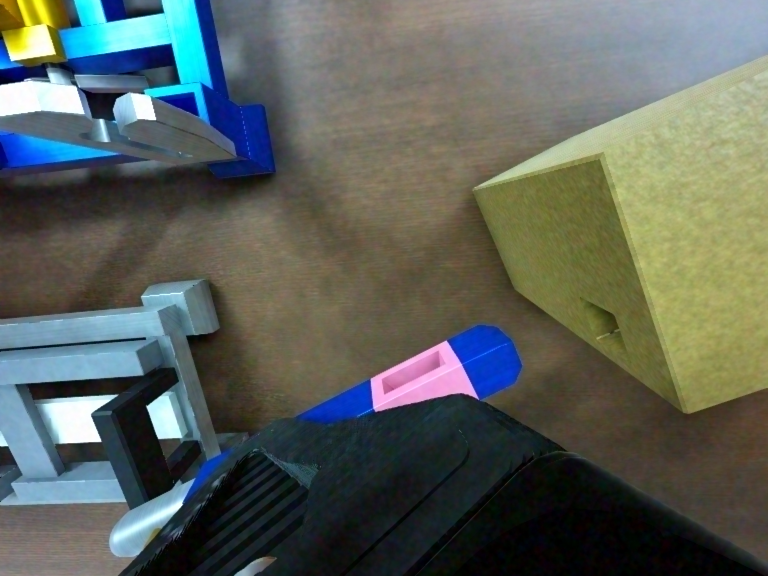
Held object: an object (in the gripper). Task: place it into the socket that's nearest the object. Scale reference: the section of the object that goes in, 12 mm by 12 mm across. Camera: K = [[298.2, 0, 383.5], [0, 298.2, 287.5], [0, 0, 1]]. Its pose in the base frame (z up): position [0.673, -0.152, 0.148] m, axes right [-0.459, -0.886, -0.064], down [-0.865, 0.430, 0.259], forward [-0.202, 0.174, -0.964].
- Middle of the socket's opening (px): (603, 328)
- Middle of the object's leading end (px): (510, 345)
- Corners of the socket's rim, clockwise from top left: (579, 296), (614, 314), (631, 364), (595, 339)
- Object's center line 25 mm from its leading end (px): (422, 389)
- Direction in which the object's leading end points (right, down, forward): [0.89, -0.46, -0.05]
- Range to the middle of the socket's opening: 9.3 cm
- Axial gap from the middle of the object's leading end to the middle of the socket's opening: 23 mm
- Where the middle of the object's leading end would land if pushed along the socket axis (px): (600, 308)

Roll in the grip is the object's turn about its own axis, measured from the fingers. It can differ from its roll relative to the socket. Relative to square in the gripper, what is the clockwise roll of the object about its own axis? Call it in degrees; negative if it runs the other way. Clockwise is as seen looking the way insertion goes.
5.7

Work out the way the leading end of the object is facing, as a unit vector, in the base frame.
[0.00, -0.99, -0.13]

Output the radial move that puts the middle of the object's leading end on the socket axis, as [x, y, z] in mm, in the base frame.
[-6.5, 0.0, -1.7]

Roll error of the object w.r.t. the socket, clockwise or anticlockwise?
Clockwise

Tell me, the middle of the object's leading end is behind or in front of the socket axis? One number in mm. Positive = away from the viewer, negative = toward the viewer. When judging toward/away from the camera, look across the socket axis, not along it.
-5

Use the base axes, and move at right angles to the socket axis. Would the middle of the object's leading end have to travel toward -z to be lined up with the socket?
Yes

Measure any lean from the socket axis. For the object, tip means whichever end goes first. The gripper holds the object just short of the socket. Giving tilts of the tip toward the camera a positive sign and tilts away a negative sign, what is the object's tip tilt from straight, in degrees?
-6.0°

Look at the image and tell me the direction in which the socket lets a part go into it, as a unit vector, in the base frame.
[0.00, -1.00, 0.00]

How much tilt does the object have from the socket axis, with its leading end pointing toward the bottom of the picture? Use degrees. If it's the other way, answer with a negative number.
-4.0

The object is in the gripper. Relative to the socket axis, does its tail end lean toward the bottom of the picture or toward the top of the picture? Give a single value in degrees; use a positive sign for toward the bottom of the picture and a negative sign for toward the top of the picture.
4.0
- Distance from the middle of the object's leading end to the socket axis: 7 mm
